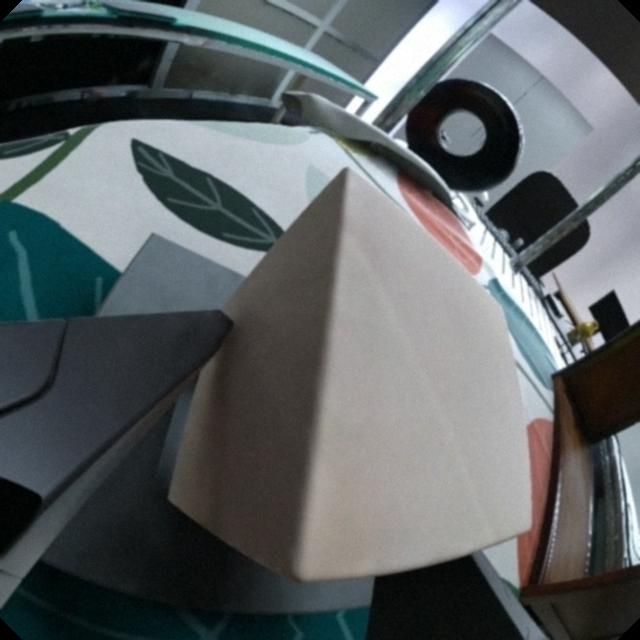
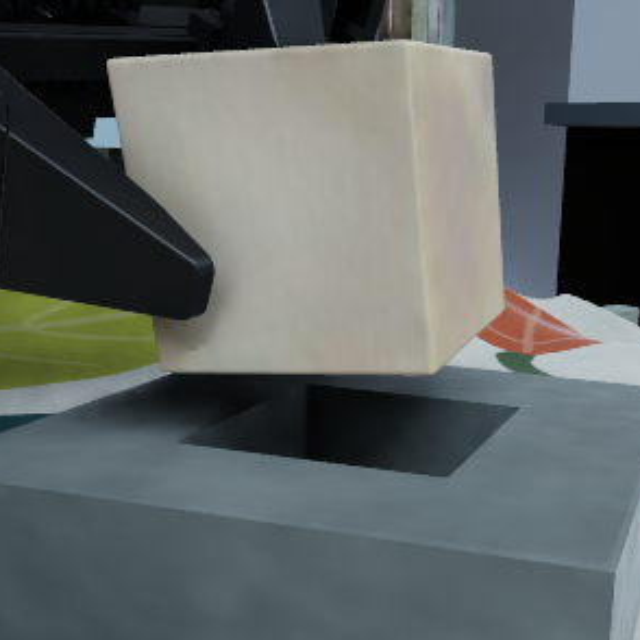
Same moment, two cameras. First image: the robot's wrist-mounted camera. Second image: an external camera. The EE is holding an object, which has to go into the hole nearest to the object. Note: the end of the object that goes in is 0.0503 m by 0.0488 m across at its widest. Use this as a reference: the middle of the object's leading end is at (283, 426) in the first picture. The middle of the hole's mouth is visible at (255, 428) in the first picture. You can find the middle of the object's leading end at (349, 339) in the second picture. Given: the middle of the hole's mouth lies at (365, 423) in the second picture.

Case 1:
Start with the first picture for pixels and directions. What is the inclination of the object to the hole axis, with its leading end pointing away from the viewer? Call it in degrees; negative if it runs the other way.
0
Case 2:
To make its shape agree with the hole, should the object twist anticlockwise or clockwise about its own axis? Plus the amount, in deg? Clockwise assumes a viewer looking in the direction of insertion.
clockwise, 2°
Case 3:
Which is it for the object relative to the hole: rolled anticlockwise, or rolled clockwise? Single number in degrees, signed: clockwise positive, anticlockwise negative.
-2
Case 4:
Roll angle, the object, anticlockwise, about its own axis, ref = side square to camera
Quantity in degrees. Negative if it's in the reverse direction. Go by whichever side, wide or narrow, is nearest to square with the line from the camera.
-26
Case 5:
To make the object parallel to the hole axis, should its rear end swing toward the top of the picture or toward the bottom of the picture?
up
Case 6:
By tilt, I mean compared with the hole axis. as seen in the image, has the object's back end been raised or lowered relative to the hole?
it's been lowered.
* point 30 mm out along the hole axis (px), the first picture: (304, 400)
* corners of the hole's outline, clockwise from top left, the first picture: (202, 330), (330, 381), (317, 522), (152, 487)
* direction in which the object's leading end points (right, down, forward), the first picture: [-0.59, 0.40, 0.71]
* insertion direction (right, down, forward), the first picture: [-0.53, 0.50, 0.68]
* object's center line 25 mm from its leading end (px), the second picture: (334, 206)
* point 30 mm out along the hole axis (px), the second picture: (366, 270)
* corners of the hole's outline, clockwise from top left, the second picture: (175, 442), (303, 382), (520, 407), (451, 478)
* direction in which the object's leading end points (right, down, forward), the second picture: [0.05, 0.95, 0.32]
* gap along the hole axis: 17 mm
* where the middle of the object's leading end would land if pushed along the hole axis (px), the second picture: (349, 423)
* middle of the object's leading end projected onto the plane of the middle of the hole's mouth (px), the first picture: (259, 438)
